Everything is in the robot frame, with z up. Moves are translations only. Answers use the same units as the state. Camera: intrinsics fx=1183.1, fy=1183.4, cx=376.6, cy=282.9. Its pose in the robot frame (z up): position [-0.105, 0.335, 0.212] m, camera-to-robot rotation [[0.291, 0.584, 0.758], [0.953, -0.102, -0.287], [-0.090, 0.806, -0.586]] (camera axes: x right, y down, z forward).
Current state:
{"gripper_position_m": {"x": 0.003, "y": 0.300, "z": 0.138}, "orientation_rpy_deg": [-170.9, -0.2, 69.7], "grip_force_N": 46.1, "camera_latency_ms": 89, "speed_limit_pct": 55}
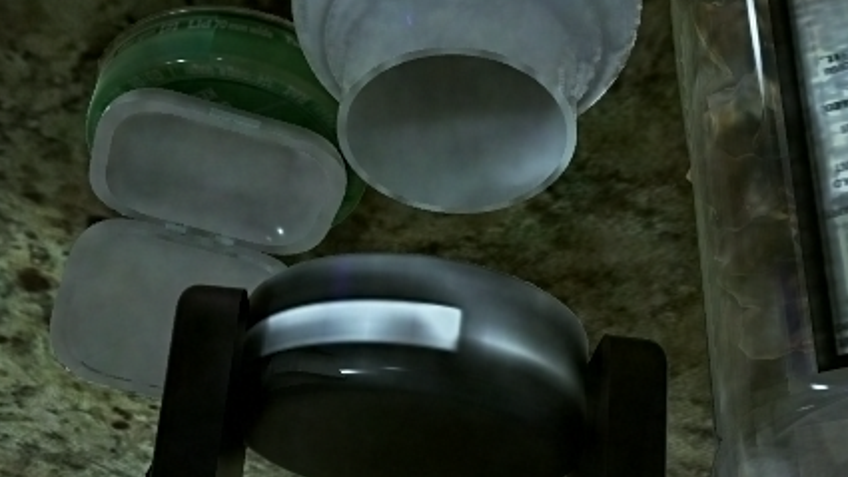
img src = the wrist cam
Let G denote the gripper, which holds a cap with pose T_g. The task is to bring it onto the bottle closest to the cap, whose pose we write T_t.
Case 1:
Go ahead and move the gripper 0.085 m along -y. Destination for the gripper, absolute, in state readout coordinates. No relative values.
{"x": 0.003, "y": 0.215, "z": 0.138}
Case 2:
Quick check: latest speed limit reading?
55%
